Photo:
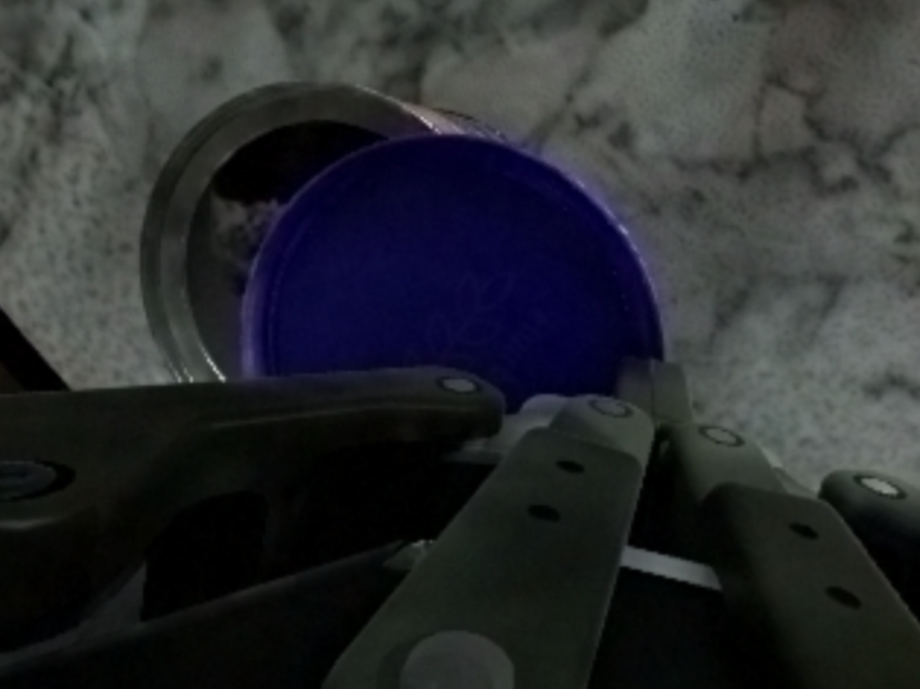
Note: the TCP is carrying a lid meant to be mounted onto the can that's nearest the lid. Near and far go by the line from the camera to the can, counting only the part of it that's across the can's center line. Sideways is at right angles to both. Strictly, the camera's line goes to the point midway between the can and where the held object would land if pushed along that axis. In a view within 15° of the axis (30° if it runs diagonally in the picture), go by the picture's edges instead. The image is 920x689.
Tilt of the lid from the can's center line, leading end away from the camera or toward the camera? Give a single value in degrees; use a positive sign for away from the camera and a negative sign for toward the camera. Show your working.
If it were straight, the lid would be seen about 24° from end-on
It's seen about 24° from end-on
Its tail end leans 24 - 24 = 0°
Answer: 0
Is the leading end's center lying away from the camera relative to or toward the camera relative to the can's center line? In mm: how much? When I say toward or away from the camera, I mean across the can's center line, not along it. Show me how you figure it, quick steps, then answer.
Leading end at (454, 351), can at (314, 285)
Gap along the axis ≈ 1.7 mm
Pushed straight on, it lands at (457, 349)
Its miss has a component of 104.1 px toward the camera
Scale that way ≈ 4.37 px/mm
Offset = 104.1 / 4.37 = 23.8 mm
Answer: 23.8 mm toward
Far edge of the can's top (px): (158, 357)
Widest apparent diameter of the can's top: 406 px
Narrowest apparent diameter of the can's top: 361 px
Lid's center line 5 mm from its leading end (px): (445, 356)
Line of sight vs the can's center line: 31°
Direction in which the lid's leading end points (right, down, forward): [0.20, -0.11, 0.97]
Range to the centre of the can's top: 16.0 cm
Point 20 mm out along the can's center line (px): (257, 301)
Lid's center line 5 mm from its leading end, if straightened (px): (446, 357)
